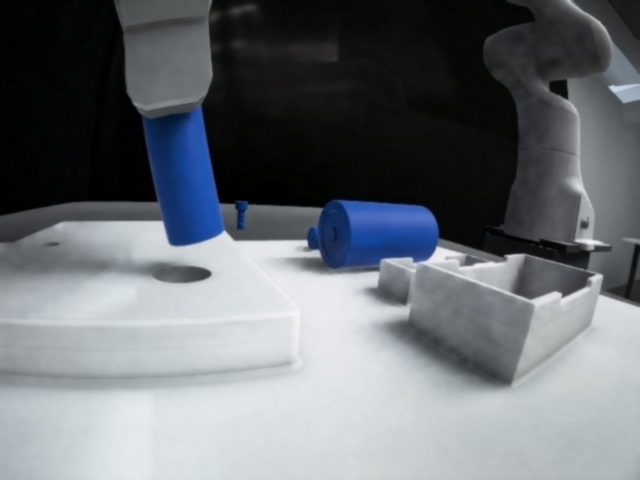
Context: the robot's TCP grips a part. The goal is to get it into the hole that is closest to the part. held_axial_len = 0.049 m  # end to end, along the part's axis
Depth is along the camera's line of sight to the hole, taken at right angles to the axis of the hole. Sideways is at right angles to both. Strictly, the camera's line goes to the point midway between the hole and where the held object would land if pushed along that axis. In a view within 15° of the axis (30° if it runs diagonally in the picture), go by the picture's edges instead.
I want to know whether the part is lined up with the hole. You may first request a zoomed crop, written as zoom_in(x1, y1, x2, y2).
zoom_in(90, 60, 340, 310)
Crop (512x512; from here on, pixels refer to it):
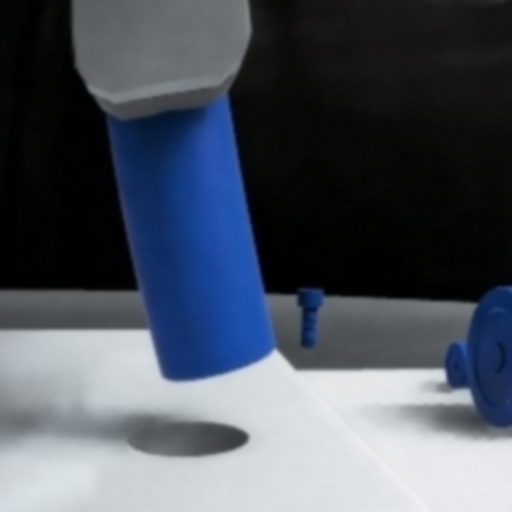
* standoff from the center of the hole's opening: 10.0 mm

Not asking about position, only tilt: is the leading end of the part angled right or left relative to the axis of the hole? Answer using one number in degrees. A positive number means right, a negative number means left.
+15

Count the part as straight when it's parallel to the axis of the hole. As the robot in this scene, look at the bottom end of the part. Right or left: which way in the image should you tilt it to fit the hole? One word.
left
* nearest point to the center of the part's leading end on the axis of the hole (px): (186, 363)
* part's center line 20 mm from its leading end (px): (185, 215)
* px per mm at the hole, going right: 7.2
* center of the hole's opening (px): (187, 436)
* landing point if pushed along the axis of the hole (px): (220, 435)
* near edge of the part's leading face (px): (221, 375)
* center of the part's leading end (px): (219, 363)
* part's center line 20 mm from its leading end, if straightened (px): (224, 211)
